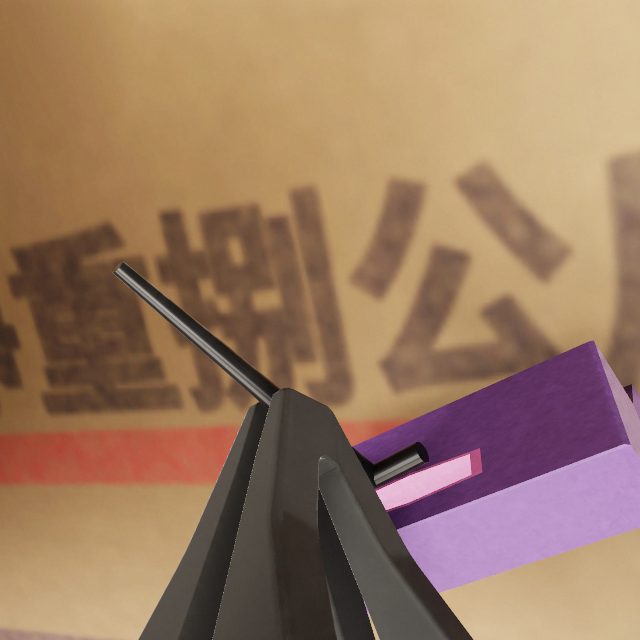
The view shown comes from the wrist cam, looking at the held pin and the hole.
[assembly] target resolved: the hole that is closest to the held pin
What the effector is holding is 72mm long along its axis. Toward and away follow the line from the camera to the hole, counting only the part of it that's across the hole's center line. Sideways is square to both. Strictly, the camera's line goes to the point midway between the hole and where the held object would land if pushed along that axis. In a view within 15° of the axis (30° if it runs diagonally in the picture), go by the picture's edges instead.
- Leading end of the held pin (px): (376,485)
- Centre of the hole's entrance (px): (409,488)
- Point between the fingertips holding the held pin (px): (289,405)
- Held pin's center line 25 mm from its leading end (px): (299,420)
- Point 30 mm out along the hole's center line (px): (328,394)
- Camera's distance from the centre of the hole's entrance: 15.8 cm
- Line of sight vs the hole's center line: 52°
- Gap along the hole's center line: 2.9 mm
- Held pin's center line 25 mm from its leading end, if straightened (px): (308,409)
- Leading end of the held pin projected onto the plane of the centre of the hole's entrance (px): (383,493)
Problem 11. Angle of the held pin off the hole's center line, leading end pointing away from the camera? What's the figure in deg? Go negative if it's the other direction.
+1
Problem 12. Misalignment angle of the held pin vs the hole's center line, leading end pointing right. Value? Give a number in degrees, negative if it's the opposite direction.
+7
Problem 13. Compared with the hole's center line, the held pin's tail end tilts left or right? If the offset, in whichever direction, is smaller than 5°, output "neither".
Left
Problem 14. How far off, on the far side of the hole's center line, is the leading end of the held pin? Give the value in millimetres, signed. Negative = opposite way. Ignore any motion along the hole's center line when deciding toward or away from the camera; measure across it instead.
+4.7
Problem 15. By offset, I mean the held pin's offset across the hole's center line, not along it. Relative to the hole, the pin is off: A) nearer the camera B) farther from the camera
B
